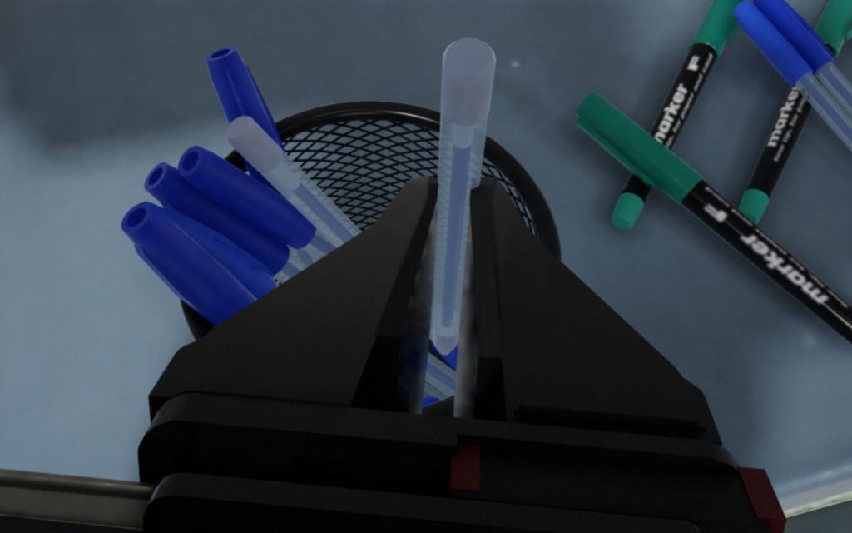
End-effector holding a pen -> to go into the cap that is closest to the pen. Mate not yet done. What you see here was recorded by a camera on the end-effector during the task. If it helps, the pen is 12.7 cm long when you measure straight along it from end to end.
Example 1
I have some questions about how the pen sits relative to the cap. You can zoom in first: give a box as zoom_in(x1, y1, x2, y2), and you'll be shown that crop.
zoom_in(340, 270, 510, 440)
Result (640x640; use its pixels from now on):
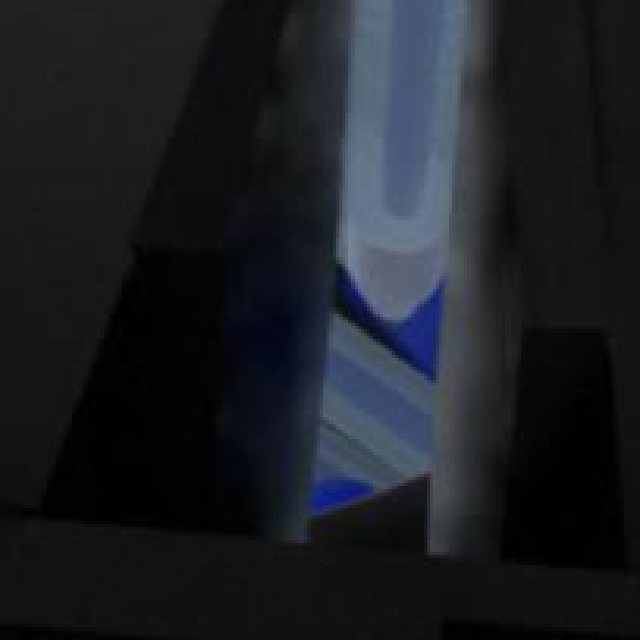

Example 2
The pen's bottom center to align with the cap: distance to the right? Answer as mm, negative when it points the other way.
-1.4

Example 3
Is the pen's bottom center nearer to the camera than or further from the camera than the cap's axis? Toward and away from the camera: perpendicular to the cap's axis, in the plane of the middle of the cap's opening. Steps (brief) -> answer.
Bottom at [391, 328], cap at [341, 536]
Gap along the axis ≈ 21.5 mm
Pushed straight in, it lands at [373, 446]
Its miss has a component of 93.8 px further from the camera
Scale that way ≈ 12.62 px/mm
Offset = 93.8 / 12.62 = 7.4 mm
=> Further

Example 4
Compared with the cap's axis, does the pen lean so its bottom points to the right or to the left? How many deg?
1 degree right

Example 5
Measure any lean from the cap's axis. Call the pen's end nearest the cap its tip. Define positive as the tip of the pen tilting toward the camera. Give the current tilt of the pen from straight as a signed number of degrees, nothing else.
-5

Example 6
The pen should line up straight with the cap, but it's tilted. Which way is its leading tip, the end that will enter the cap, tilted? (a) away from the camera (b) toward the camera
a

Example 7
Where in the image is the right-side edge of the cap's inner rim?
[392, 543]

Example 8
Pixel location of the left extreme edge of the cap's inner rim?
[290, 528]

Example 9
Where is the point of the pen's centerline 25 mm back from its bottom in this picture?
[402, 196]

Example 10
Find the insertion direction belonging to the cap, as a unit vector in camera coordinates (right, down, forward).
[-0.04, 0.49, 0.87]

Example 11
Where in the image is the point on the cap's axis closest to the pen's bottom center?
[357, 423]

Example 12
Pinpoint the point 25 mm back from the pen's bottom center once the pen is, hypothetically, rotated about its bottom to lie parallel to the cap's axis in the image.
[415, 166]
